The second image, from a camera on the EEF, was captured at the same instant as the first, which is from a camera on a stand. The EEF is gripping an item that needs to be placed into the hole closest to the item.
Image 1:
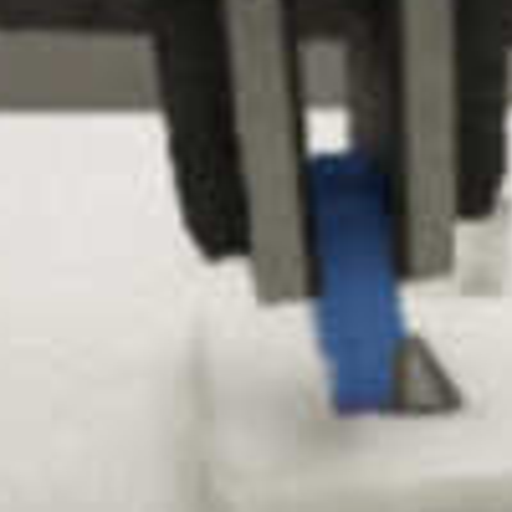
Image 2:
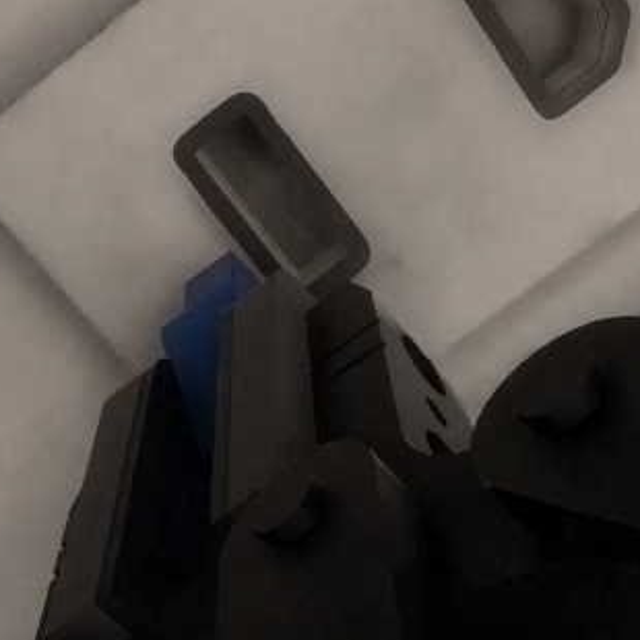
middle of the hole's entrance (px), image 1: x=399, y=370
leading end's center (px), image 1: x=347, y=364
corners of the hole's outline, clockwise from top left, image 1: x=356, y=340, x=409, y=339, x=448, y=404, x=387, y=406
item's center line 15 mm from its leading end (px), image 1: x=341, y=259
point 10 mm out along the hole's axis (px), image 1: x=402, y=297
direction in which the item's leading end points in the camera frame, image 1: [0.08, 0.91, 0.41]
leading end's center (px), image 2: x=261, y=323
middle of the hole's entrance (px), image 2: x=274, y=205
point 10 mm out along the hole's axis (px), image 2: x=274, y=220
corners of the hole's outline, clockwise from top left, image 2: x=191, y=154, x=245, y=111, x=352, y=253, x=300, y=292
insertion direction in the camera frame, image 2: [-0.10, -0.37, 0.92]
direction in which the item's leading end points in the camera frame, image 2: [-0.14, -0.59, 0.79]
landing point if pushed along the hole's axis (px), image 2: x=261, y=311
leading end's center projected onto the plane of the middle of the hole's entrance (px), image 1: x=345, y=404
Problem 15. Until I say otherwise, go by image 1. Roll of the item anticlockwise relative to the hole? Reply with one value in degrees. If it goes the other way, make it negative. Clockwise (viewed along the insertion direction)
1
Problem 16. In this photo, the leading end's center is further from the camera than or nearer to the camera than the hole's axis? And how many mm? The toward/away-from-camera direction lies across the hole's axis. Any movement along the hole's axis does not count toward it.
10.4 mm nearer
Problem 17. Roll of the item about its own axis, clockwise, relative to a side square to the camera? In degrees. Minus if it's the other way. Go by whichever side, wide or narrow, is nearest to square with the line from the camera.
-10
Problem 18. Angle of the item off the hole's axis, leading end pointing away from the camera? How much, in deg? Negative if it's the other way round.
15
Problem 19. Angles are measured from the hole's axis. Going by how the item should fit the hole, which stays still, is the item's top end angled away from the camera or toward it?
The top end is angled 15 degrees toward the camera.
